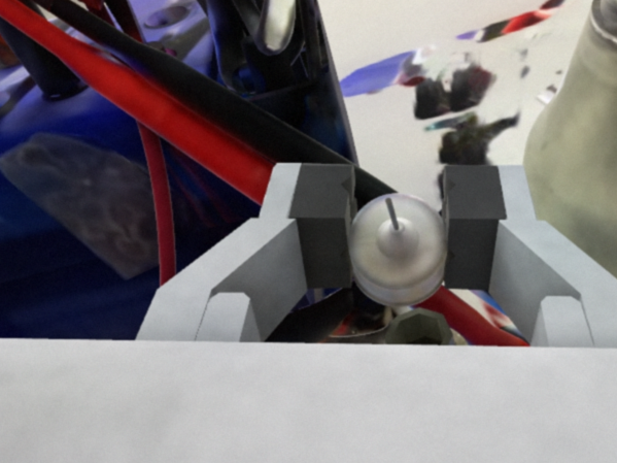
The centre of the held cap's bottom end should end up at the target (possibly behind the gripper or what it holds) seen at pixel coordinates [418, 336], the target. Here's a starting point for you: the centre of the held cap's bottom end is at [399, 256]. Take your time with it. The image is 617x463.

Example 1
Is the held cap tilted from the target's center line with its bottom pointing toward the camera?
No
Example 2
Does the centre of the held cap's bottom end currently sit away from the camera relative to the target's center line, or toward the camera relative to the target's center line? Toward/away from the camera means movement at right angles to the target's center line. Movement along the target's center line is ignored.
Away
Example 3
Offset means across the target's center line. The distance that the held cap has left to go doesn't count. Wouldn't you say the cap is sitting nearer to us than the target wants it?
No
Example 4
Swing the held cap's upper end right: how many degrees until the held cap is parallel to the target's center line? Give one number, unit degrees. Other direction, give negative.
-2
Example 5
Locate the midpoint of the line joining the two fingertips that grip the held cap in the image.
[399, 186]
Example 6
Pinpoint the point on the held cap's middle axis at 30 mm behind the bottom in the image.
[395, 206]
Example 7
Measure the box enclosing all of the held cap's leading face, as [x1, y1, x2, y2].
[348, 208, 449, 307]
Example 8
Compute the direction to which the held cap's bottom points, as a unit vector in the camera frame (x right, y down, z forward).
[0.03, 0.35, 0.94]
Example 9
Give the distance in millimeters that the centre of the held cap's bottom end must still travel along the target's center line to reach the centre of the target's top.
14.0 mm
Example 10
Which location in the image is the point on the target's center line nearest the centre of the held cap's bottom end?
[406, 292]
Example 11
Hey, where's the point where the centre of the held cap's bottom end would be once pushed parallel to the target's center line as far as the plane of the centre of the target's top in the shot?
[410, 300]
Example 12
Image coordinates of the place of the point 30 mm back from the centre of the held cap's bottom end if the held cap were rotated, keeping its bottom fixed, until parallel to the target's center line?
[366, 133]
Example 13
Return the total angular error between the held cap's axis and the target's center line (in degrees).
29°
